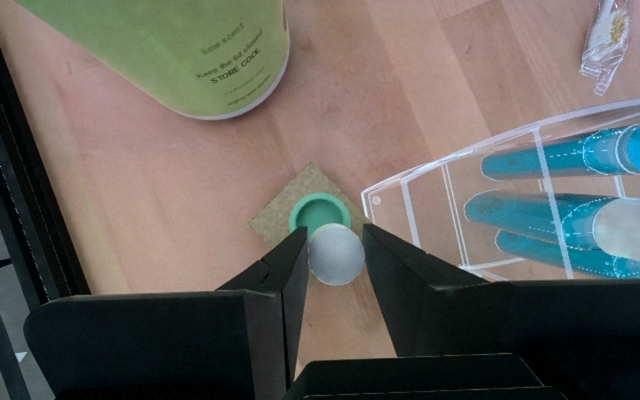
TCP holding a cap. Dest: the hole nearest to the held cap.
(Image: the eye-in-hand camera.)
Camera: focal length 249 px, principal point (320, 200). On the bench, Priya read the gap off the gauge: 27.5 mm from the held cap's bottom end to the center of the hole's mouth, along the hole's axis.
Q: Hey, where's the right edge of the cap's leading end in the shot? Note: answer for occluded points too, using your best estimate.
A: (358, 249)
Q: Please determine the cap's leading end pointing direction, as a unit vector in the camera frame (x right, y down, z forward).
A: [-0.02, 0.05, 1.00]
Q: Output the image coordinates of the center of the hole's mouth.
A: (320, 223)
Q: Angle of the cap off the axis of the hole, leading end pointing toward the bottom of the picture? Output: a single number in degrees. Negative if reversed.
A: 0
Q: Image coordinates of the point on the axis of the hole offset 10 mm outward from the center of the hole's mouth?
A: (320, 224)
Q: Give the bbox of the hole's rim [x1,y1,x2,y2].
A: [294, 198, 345, 249]
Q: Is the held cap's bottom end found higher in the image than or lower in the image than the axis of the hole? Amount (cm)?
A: Lower, 1.01 cm
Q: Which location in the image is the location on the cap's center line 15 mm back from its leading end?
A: (335, 254)
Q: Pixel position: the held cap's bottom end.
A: (333, 249)
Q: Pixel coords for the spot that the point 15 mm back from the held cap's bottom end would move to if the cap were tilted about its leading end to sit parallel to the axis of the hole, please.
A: (336, 254)
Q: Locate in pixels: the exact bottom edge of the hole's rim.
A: (320, 249)
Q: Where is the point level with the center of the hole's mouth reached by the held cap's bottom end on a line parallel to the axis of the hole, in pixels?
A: (329, 241)
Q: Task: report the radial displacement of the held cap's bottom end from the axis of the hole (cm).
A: 1.15 cm
